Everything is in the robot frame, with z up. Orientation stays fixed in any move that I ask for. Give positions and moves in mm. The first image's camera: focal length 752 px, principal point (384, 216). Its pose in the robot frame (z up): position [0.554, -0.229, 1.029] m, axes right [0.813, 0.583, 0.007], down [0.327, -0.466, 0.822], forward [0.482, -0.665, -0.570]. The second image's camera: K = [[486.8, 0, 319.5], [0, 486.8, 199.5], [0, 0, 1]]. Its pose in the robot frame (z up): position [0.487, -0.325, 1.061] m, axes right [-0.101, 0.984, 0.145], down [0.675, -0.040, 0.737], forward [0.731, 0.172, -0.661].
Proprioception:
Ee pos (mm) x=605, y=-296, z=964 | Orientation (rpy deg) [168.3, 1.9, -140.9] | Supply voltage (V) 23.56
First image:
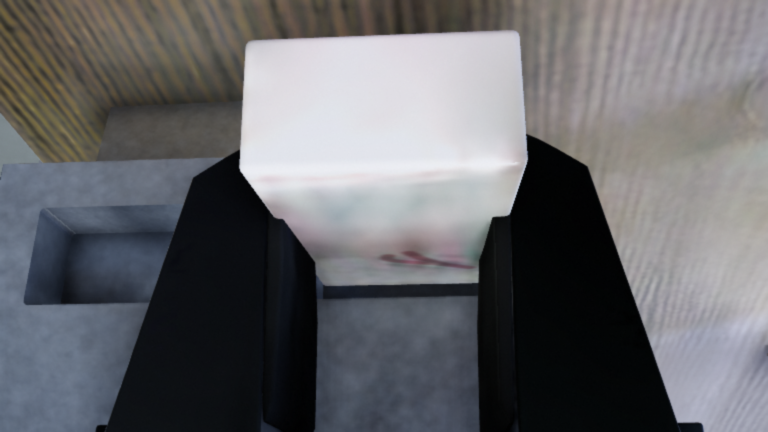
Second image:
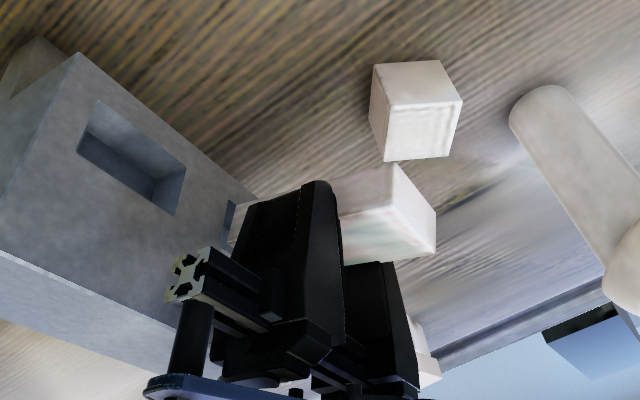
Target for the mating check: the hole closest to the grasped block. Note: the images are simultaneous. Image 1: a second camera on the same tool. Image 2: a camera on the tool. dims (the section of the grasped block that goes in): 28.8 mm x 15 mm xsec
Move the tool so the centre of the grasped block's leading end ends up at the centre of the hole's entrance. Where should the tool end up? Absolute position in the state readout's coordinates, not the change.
x=606, y=-297, z=964

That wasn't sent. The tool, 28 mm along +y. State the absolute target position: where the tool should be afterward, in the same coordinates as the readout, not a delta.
x=605, y=-268, z=964
